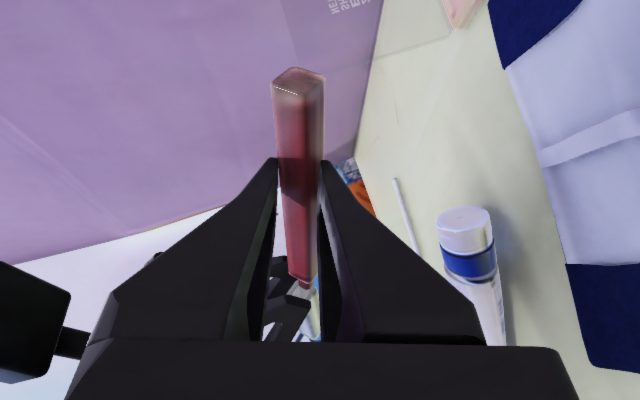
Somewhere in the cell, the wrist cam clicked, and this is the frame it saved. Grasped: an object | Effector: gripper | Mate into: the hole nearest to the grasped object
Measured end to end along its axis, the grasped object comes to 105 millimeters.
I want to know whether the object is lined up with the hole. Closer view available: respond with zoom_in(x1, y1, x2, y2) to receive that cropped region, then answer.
zoom_in(260, 240, 360, 340)
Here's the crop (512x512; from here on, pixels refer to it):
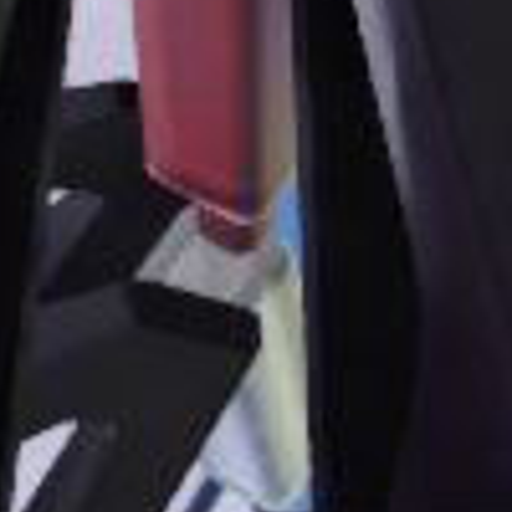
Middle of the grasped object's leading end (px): [236, 220]
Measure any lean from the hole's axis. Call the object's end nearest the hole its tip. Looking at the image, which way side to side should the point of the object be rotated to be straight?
Right
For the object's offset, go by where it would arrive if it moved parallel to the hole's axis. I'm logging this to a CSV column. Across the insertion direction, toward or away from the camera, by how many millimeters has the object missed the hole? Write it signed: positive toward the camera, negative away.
-3.3
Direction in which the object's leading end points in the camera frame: [0.00, 0.68, 0.73]
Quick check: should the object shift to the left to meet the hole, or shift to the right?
It should shift to the left.
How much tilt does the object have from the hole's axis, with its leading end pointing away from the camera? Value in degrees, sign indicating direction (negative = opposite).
-1
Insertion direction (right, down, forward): [0.12, 0.63, 0.76]
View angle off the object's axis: 31 degrees
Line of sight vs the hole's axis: 28 degrees
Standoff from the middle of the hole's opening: 1.5 mm
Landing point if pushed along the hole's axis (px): [238, 228]
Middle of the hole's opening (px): [210, 271]
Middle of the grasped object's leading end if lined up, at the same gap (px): [207, 264]
